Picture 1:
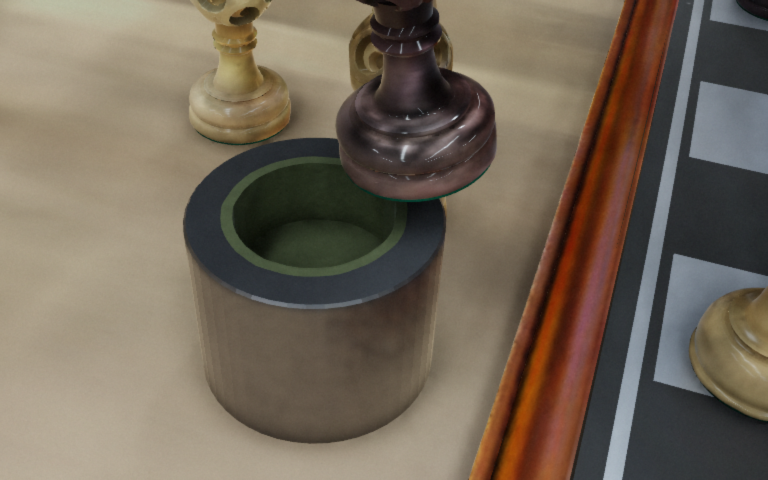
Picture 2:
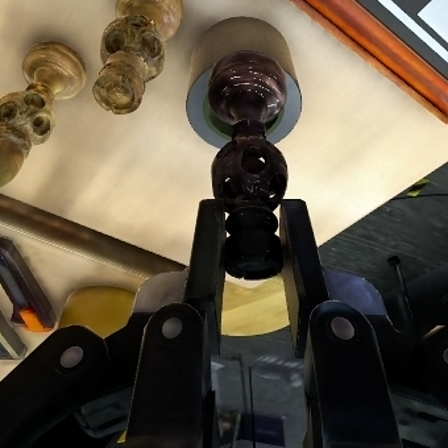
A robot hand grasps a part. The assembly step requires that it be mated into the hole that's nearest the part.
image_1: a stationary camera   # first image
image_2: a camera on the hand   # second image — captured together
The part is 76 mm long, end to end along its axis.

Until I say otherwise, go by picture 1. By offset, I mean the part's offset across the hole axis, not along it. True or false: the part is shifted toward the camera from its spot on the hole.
False
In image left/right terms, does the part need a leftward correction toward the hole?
Yes
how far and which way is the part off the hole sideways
20 mm right
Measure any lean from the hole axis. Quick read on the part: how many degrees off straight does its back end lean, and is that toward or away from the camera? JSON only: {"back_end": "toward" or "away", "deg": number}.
{"back_end": "toward", "deg": 2}
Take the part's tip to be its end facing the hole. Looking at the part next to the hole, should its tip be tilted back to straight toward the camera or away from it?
Its tip should be tilted back toward the camera.
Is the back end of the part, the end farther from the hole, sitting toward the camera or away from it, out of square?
Toward the camera
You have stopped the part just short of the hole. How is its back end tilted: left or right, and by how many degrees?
Left, 8°
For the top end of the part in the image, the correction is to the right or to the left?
right
